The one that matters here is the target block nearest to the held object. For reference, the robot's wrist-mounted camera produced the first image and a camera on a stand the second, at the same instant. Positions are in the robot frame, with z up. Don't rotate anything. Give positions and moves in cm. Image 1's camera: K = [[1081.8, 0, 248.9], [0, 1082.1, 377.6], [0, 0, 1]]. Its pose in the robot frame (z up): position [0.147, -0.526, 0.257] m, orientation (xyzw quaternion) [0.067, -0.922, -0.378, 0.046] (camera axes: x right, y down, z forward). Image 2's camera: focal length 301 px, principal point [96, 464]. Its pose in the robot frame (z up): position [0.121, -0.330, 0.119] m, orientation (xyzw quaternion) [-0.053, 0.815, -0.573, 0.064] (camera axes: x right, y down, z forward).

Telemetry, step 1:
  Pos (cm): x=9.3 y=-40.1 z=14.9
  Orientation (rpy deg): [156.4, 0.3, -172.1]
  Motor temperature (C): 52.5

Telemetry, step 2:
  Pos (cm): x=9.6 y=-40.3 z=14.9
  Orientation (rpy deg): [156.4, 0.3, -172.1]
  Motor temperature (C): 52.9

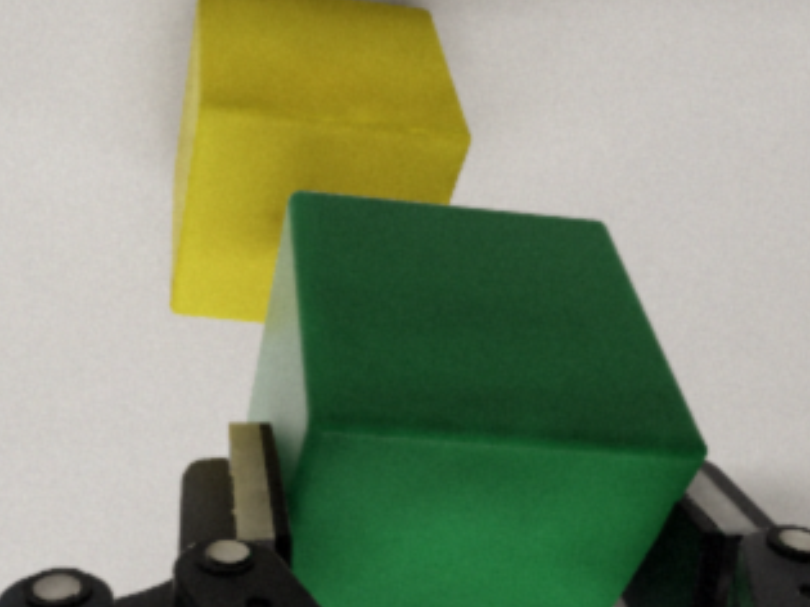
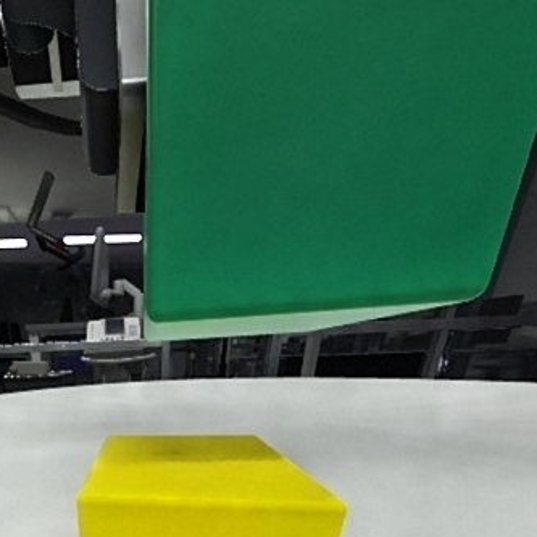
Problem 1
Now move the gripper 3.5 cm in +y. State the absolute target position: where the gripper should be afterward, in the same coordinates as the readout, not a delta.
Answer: x=9.6 y=-36.8 z=14.9
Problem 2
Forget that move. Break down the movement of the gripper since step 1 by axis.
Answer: x=0.3 y=-0.2 z=0.0
